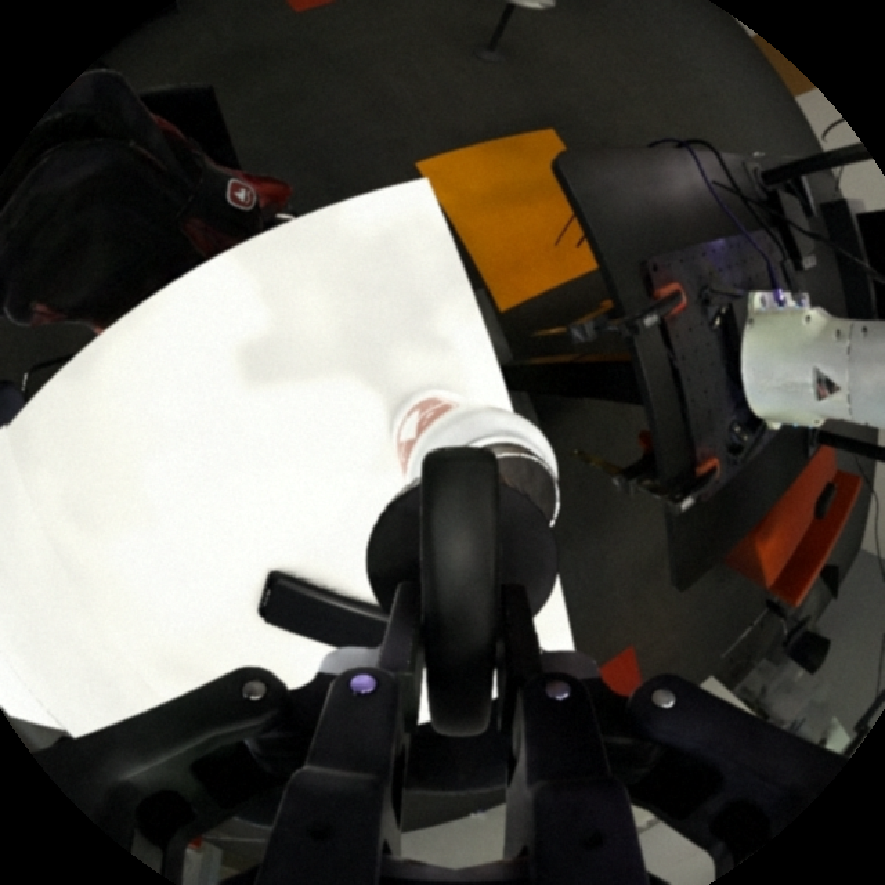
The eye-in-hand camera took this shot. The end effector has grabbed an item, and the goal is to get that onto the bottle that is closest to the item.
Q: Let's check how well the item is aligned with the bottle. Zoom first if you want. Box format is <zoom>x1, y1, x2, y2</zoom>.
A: <zoom>250, 360, 640, 750</zoom>
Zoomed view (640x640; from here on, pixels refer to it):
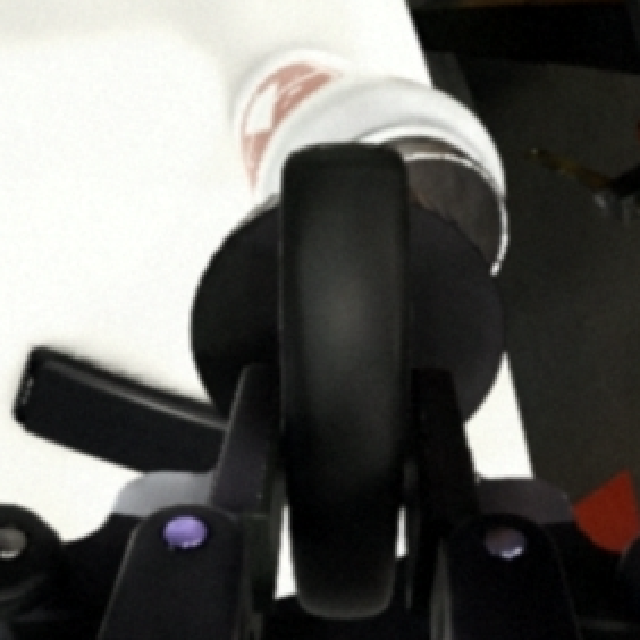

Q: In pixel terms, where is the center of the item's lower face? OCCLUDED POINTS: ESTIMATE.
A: (348, 306)

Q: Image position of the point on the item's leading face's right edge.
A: (484, 303)

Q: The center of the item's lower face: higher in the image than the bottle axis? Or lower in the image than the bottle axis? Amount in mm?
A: Lower, 2.9 mm

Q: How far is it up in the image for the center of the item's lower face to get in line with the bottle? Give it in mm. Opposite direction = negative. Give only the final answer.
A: 2.9

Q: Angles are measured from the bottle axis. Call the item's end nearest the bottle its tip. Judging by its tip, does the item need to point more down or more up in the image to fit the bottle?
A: up

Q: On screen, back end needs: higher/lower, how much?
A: Lower, 5°

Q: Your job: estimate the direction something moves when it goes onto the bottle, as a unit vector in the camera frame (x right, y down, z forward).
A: [-0.18, -0.20, 0.96]

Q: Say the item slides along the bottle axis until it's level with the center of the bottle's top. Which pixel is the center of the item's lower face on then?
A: (326, 263)

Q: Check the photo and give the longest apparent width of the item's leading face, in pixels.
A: 271 px

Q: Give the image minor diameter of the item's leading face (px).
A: 247 px

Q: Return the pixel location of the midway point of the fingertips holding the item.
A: (345, 415)

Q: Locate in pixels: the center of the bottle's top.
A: (424, 245)

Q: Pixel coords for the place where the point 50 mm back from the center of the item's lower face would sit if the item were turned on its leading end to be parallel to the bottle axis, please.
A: (414, 436)

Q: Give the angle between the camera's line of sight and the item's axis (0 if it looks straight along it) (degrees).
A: 24 degrees

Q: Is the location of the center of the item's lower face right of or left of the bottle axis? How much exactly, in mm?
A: Left, 29.6 mm

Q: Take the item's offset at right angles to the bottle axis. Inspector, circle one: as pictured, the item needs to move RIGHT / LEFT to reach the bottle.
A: Right

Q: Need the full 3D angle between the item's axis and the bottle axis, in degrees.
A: 15 degrees
